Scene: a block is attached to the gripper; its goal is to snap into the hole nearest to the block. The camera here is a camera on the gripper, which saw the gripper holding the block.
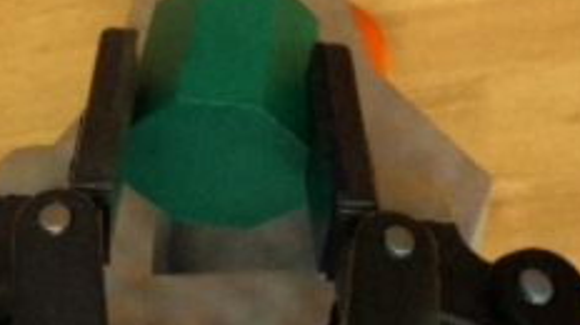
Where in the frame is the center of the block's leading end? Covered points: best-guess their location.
(222, 152)
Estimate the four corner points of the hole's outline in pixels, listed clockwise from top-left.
(162, 126), (319, 117), (339, 267), (151, 275)
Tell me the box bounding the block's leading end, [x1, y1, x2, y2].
[168, 85, 268, 232]
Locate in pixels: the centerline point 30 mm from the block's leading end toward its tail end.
(227, 57)
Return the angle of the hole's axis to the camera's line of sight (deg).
36 deg
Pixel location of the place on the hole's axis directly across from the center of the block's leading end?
(238, 152)
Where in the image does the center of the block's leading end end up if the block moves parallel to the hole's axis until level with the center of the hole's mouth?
(226, 189)
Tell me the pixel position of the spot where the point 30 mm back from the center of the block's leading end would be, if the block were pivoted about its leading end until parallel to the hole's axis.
(210, 57)
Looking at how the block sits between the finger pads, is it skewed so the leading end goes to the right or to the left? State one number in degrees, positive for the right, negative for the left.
3
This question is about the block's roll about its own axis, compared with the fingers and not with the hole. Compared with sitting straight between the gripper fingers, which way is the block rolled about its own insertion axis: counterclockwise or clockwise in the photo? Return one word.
clockwise
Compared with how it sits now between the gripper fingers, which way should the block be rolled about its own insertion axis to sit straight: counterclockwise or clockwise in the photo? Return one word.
counterclockwise
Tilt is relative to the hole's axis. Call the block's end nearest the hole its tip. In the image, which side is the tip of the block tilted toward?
Left
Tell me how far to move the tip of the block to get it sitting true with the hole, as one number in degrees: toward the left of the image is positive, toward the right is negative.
-7°
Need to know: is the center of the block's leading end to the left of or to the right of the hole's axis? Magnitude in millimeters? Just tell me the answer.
left, 4 mm
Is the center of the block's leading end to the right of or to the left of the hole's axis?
left
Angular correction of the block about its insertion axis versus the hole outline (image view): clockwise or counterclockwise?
counterclockwise
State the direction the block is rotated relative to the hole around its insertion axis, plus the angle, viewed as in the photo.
clockwise, 6°
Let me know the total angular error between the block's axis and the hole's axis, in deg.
7 deg
